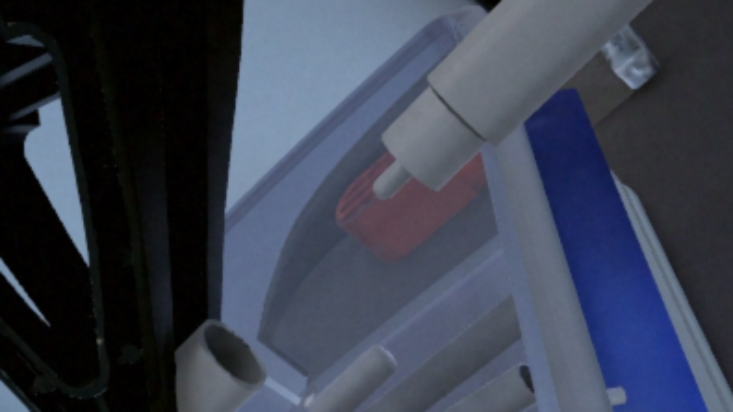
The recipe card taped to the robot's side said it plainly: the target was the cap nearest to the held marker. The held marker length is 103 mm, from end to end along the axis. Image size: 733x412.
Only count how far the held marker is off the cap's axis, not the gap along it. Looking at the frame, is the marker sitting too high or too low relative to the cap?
Too high
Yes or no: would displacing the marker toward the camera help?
No
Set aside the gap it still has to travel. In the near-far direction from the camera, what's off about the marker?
It's too near the camera.
